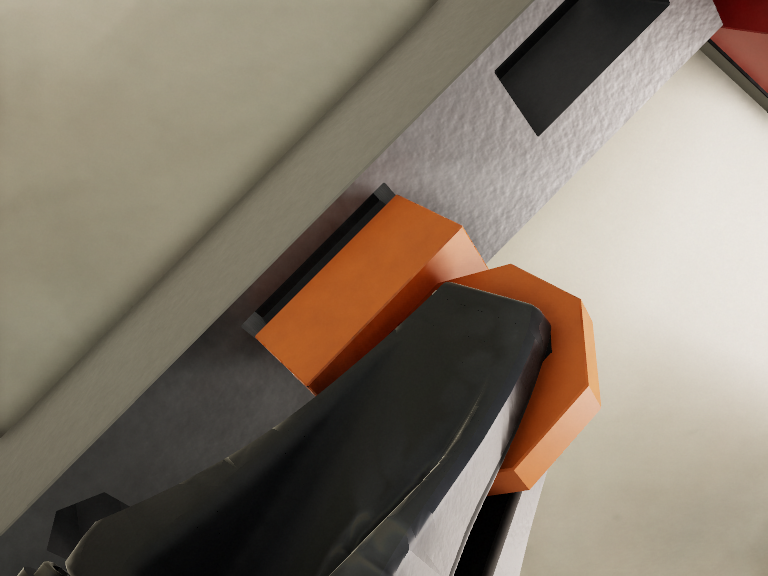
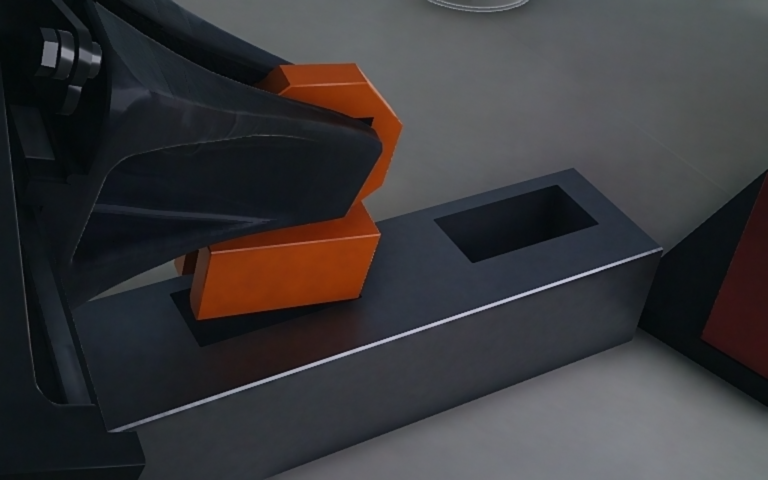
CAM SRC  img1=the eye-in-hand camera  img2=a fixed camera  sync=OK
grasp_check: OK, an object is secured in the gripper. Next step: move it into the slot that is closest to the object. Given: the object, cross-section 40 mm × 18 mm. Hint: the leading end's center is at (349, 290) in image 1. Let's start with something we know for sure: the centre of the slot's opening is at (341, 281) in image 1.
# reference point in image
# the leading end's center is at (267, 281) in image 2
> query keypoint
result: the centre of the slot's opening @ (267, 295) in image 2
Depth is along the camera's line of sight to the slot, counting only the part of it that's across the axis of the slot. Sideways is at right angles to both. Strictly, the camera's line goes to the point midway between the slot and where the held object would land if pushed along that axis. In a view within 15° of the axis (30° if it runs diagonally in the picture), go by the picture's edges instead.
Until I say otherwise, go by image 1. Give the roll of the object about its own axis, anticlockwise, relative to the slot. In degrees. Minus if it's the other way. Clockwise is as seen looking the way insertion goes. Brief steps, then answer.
Across its leading end, its midline runs from (279, 361) to (416, 222)
Matched to the slot, that would run from (284, 365) to (412, 217)
So it's rolled about 5° clockwise
=> -5
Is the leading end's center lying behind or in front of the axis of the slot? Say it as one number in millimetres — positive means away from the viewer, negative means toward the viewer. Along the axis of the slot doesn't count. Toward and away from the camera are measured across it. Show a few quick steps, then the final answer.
Image 1: leading end at (349, 290), slot at (341, 281)
Image 2: leading end at (267, 281), slot at (267, 295)
Let g be the gap along the axis, d the offset away from image 1's camera, and s the offset to the right in image 1
s ≈ 0.0 mm
In image 1 it looks 2.4 mm out along the axis: 0.53 g + 0.85 d = 2.4
In image 2 it looks 3.3 mm out along the axis: 0.73 g - 0.62 d + 0.28 s = 3.3
Solving: g = 4.5 mm, d = 0.0 mm
=> 0.0
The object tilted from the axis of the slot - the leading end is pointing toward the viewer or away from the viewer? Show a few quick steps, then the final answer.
Leading end at (349, 290)
50 mm back along its center line: (517, 408)
If it were straight, that would be at (472, 420)
The difference has a component of 25.8 px away from the viewer
At about 4.61 px/mm, that's 25.8 / 4.61 = 5.6 mm
Its tail end leans asin(5.6 / 50) = 6° that way, so its leading end points toward the viewer
=> Toward
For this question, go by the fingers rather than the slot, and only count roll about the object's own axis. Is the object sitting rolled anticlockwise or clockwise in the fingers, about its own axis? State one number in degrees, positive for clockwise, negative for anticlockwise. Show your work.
Across its leading end, its midline runs from (279, 361) to (416, 222)
Square in the fingers, that would run from (280, 361) to (416, 222)
So it's rolled about 0°
=> 0
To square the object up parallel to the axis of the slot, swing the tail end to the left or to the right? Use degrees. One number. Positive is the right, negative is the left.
-7
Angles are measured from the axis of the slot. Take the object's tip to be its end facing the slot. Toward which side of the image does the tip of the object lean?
Left
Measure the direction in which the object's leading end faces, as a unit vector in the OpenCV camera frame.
[-0.55, -0.36, 0.75]
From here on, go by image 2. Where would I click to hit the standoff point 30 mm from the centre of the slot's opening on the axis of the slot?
(270, 194)
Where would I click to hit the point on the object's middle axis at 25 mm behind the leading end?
(289, 201)
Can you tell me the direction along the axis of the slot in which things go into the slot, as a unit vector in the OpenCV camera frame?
[-0.10, 0.77, 0.63]
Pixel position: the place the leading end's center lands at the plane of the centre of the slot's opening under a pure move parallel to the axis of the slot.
(266, 295)
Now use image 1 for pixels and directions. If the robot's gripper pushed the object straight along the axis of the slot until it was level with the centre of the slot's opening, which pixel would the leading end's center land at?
(341, 282)
